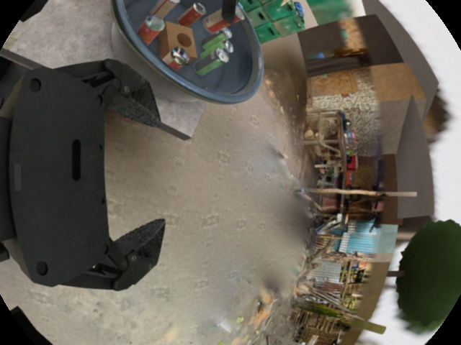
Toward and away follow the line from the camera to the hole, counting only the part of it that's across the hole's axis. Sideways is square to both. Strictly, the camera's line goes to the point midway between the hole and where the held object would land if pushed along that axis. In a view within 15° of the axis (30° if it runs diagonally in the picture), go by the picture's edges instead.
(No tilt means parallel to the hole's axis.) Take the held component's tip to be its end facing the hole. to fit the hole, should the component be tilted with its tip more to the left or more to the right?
right

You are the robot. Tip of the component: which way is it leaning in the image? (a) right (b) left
b

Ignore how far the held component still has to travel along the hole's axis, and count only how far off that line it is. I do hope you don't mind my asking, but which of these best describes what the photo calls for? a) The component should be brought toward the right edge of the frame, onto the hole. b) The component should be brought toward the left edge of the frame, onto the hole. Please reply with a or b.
b

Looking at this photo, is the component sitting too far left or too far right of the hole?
It's sitting too far right.
